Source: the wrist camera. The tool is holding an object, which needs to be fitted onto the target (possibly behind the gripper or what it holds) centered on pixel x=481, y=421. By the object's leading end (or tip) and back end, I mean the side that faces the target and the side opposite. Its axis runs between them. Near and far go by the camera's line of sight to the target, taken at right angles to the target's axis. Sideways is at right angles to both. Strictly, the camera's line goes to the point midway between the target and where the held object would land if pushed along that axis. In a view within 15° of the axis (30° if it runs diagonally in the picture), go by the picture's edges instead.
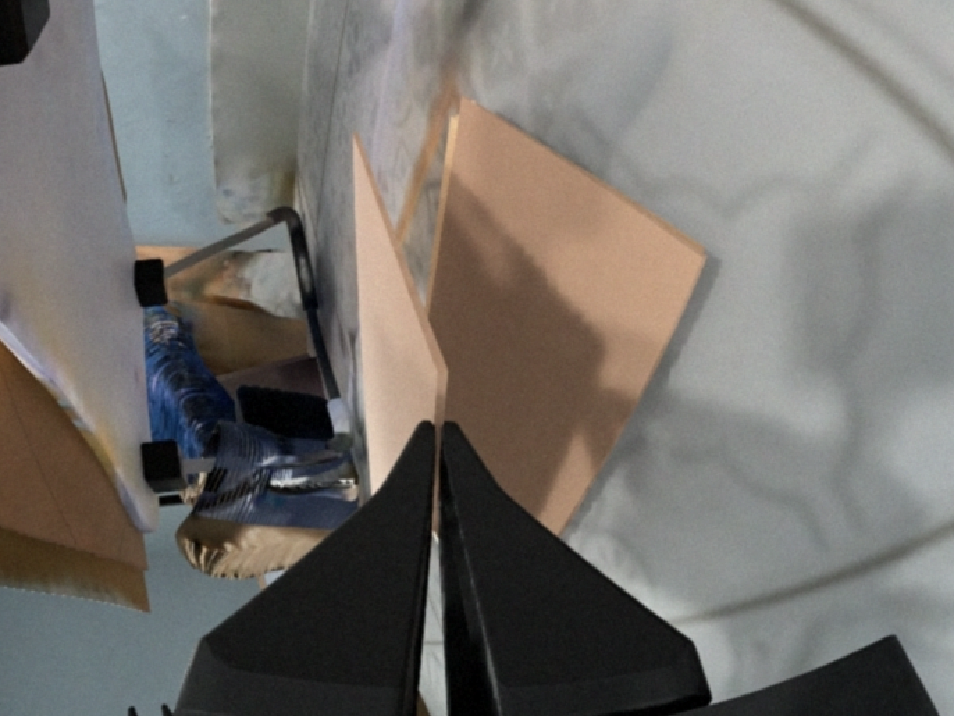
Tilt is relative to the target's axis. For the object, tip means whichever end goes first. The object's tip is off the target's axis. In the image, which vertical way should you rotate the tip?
Up

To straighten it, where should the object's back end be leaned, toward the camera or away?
It should be leaned toward the camera.

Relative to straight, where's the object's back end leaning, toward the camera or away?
It's leaning away from the camera.

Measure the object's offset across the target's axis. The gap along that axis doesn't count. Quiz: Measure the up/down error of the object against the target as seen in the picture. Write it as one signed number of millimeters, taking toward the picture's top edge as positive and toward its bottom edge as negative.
-14 mm
